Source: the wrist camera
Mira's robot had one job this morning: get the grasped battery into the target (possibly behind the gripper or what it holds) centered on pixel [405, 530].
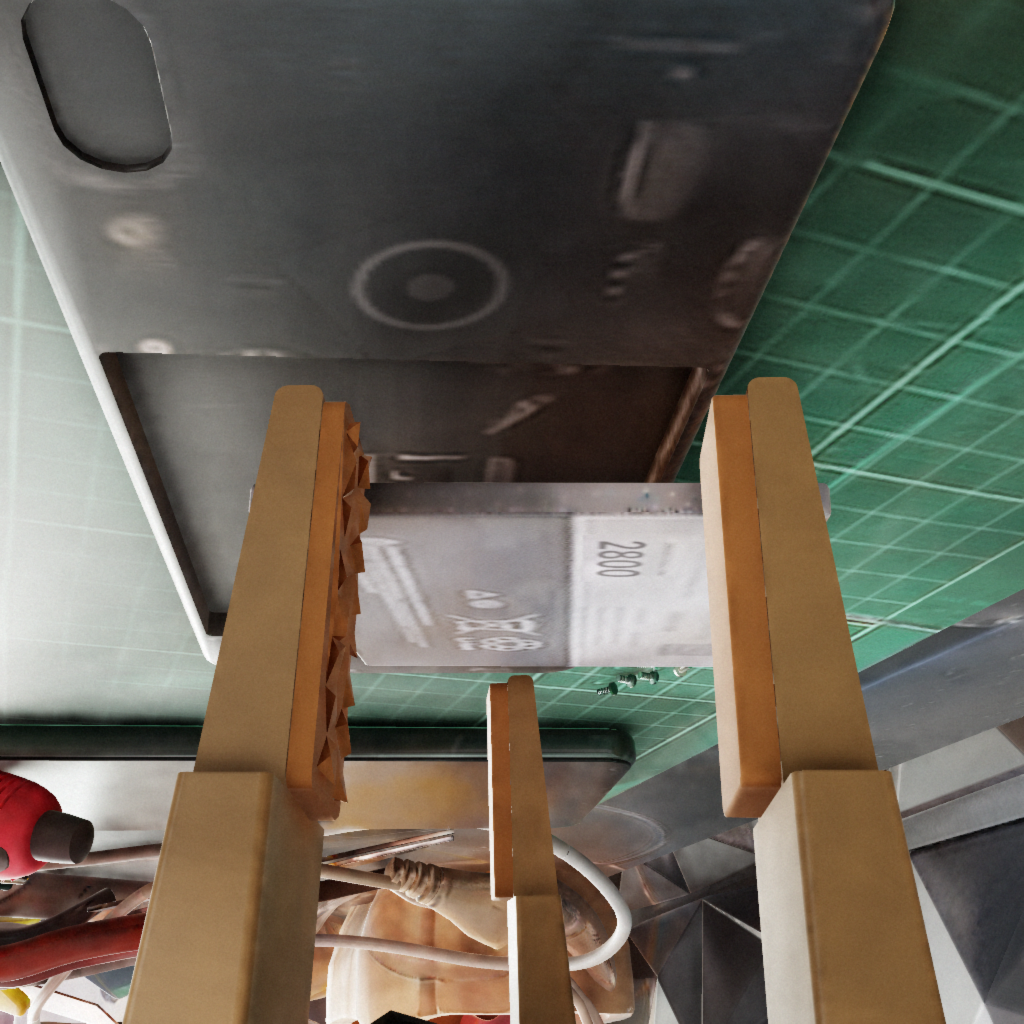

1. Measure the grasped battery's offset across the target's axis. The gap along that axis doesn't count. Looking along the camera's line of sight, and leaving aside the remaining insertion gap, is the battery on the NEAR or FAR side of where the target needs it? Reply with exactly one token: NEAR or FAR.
FAR
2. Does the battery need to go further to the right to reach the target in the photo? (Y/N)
N
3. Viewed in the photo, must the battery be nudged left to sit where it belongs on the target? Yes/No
Yes
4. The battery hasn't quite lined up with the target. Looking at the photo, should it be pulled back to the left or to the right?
It should be pulled back to the left.
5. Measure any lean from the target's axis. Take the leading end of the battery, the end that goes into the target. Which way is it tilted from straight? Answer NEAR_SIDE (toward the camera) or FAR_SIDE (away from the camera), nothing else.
NEAR_SIDE
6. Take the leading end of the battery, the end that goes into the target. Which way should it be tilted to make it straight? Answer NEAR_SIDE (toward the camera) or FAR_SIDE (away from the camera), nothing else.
FAR_SIDE
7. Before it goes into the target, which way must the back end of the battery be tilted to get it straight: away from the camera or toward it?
The back end must be tilted 7° toward the camera.
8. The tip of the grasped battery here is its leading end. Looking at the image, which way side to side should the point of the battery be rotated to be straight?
Left
